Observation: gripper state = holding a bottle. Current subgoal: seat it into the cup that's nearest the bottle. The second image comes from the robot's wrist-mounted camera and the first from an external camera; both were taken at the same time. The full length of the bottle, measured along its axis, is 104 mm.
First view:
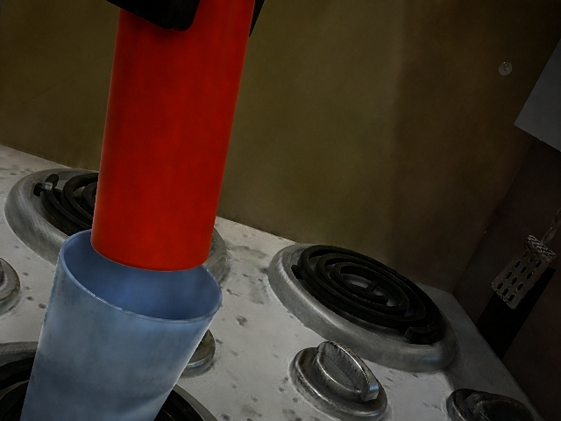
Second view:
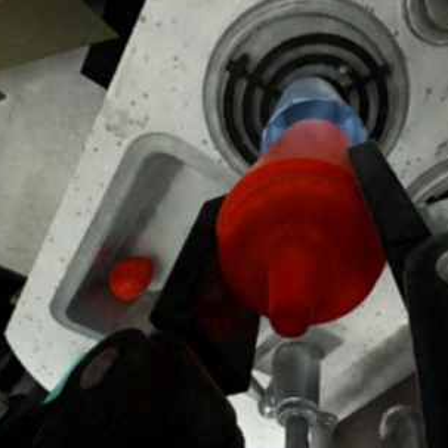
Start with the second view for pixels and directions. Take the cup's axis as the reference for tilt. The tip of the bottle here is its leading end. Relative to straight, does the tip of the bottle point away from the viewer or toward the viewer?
away
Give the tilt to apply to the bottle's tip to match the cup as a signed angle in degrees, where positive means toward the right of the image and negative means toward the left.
-3°
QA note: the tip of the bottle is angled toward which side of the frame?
Right
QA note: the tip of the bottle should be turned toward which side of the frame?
Left
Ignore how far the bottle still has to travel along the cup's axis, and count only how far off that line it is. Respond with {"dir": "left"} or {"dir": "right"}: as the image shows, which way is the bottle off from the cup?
{"dir": "left"}
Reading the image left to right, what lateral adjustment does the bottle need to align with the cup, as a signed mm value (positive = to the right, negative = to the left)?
+0.8 mm
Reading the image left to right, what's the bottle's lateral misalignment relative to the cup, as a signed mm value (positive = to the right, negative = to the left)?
-0.8 mm
